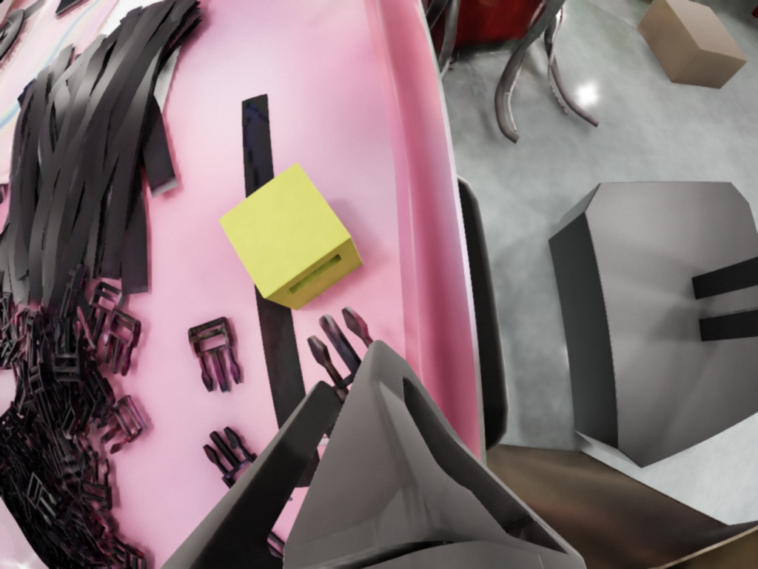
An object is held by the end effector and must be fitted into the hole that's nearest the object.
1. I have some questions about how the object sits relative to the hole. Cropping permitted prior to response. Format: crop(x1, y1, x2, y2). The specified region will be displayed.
crop(170, 200, 360, 390)
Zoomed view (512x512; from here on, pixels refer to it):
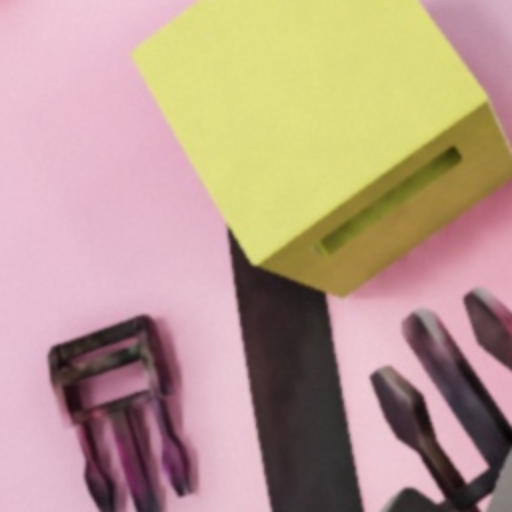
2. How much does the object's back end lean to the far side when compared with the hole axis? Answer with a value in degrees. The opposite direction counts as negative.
-3
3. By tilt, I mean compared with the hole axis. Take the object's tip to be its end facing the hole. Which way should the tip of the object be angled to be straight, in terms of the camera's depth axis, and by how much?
Toward the camera, 3°
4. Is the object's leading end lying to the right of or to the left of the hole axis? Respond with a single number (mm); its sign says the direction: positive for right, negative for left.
-5.4
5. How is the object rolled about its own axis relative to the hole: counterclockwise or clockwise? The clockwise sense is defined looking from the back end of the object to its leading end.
Counterclockwise
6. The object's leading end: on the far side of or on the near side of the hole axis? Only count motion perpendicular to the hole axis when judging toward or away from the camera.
Near side
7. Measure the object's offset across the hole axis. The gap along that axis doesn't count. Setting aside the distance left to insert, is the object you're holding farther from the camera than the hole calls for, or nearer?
Nearer
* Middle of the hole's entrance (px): (387, 203)
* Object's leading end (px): (413, 315)
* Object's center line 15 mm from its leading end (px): (482, 419)
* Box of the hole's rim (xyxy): [308, 144, 463, 257]
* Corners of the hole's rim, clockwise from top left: (308, 248), (453, 144), (463, 159), (326, 257)
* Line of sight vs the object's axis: 76°
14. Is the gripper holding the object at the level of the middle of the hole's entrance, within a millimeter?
No
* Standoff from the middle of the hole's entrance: 19.5 mm
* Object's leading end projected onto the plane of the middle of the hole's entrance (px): (329, 187)
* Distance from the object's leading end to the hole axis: 20.3 mm
